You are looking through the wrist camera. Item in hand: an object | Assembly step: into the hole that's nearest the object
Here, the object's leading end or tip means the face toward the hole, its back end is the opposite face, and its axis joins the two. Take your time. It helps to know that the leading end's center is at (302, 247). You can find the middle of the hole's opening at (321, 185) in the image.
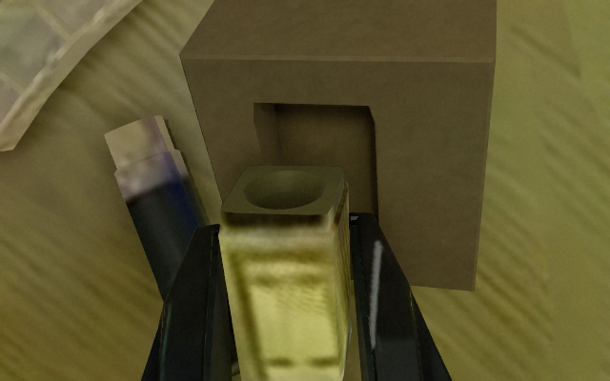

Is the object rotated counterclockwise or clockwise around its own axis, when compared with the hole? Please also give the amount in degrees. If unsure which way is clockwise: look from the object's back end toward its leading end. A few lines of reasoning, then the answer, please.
Across its leading end, its midline runs from (254, 245) to (351, 249)
Matched to the hole, that would run from (254, 245) to (351, 248)
So it's rolled about 0°
=> 0°

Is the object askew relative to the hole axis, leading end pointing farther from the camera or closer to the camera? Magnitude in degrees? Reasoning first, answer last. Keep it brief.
Leading end at (302, 247)
20 mm back along its center line: (284, 305)
If it were straight, that would be at (280, 323)
The difference has a component of 15.6 px closer to the camera
At about 2.9 px/mm, that's 15.6 / 2.9 = 5.4 mm
Its back end leans asin(5.4 / 20) = 16° that way, so its leading end points farther from the camera
=> farther, 16°

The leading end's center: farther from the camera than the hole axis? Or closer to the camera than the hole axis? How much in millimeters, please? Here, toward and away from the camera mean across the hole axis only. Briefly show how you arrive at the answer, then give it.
Leading end at (302, 247), hole at (321, 185)
Gap along the axis ≈ 8.7 mm
Pushed straight in, it lands at (311, 218)
Its miss has a component of 34.7 px farther from the camera
Scale that way ≈ 3.13 px/mm
Offset = 34.7 / 3.13 = 11.1 mm
=> farther, 11.1 mm

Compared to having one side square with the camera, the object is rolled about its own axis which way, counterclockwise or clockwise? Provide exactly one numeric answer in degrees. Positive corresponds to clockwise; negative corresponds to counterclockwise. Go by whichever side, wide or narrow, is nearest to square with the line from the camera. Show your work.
Across its leading end, its midline runs from (254, 245) to (351, 249)
Square to the camera, that would run from (255, 232) to (349, 262)
So it's rolled about 18° counterclockwise
=> -18

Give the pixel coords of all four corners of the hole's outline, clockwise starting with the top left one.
(249, 102), (373, 105), (382, 255), (281, 247)

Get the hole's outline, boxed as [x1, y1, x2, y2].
[249, 102, 382, 255]

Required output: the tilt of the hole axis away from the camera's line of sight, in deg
45°

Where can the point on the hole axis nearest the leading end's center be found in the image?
(313, 214)
